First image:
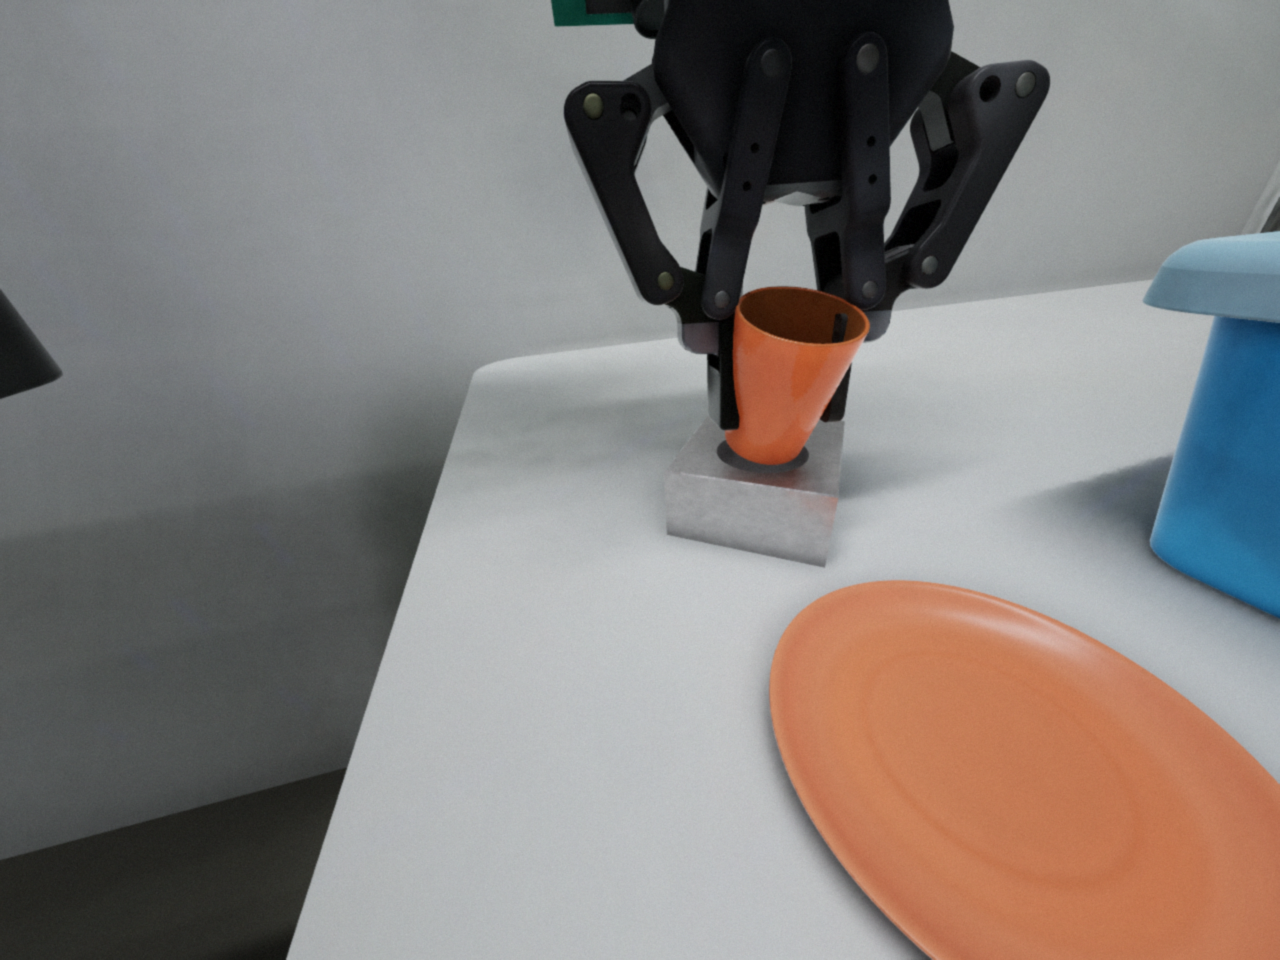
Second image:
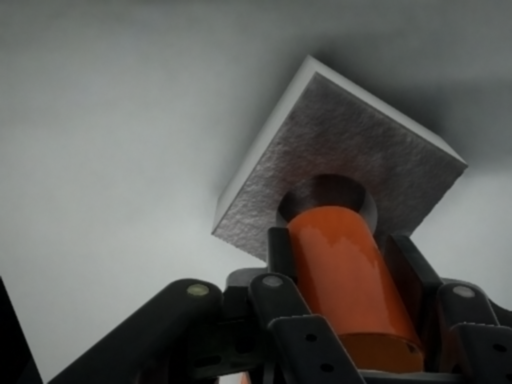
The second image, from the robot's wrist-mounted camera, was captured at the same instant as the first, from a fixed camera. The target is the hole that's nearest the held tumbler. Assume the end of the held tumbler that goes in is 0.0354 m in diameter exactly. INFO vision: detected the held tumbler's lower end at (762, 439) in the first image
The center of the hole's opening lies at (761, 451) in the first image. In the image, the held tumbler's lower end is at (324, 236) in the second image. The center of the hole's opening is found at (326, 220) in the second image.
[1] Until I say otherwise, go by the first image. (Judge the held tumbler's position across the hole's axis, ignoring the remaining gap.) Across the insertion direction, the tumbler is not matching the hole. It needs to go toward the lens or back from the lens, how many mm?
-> Back from the lens, 2.9 mm.
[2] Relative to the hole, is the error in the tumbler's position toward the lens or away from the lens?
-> Toward the lens
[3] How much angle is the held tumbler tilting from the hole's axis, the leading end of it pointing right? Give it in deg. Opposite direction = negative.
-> -10
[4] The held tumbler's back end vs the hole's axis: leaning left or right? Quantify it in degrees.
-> 10° right
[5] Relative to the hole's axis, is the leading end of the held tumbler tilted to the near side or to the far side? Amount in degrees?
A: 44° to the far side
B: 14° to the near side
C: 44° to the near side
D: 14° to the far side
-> D
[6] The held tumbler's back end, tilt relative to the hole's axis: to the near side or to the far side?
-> Near side
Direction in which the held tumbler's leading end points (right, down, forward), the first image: [-0.03, 0.69, 0.72]
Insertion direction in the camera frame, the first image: [0.07, 0.87, 0.50]
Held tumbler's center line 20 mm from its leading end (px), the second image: (333, 280)
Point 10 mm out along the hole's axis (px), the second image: (329, 234)
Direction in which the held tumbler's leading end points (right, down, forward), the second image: [-0.05, -0.66, 0.75]
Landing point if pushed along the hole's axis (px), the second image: (322, 226)
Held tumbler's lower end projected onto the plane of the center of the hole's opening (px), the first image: (761, 454)
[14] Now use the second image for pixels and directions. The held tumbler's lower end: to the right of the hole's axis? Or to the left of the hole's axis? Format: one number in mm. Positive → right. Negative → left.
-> -1.8
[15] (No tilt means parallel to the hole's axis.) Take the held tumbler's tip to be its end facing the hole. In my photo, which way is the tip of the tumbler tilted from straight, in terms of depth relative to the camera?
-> Toward the camera
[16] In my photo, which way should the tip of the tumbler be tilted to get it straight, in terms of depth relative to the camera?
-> Away from the camera
